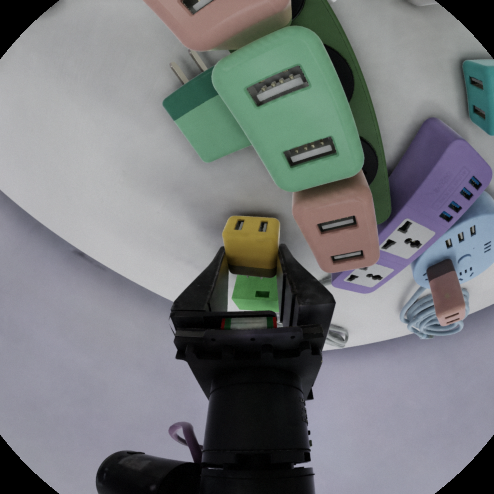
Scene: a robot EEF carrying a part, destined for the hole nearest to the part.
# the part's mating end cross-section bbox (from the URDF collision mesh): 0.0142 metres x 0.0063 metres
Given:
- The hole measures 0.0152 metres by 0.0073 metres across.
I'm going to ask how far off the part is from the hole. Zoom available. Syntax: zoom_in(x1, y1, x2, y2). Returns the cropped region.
zoom_in(200, 210, 300, 310)
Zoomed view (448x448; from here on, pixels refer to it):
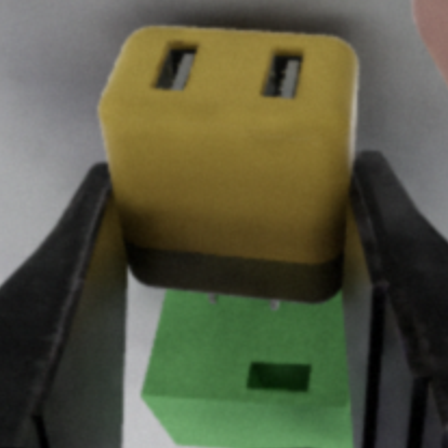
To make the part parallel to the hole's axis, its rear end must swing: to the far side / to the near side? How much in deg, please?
3° to the near side
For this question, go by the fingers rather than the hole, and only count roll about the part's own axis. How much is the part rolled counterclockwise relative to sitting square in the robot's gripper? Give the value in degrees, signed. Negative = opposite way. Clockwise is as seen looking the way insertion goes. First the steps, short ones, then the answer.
Across its leading end, its midline runs from [212, 296] to [278, 303]
Square in the fingers, that would run from [211, 301] to [279, 298]
So it's rolled about 11° clockwise
So: -11
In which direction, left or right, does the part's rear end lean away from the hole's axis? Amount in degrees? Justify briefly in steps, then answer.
Leading end at [245, 300]
50 mm back along its center line: [233, 120]
If it were straight, that would be at [179, 149]
The difference has a component of 61.3 px right
At about 5.84 px/mm, that's 61.3 / 5.84 = 10.5 mm
Its rear end leans asin(10.5 / 50) = 12° that way, so its leading end points left
So: 12° right
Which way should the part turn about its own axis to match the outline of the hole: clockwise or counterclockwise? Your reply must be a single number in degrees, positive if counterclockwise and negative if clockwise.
-1
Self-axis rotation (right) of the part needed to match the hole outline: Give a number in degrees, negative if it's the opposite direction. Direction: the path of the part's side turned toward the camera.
-1
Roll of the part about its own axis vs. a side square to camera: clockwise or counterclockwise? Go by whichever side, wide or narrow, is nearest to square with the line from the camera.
Clockwise
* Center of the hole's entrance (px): [278, 376]
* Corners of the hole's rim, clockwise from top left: [250, 362], [311, 364], [307, 391], [245, 388]
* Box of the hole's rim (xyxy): [245, 362, 311, 391]
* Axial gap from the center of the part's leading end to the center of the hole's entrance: 35.9 mm
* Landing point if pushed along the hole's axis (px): [278, 375]
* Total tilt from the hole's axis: 12°
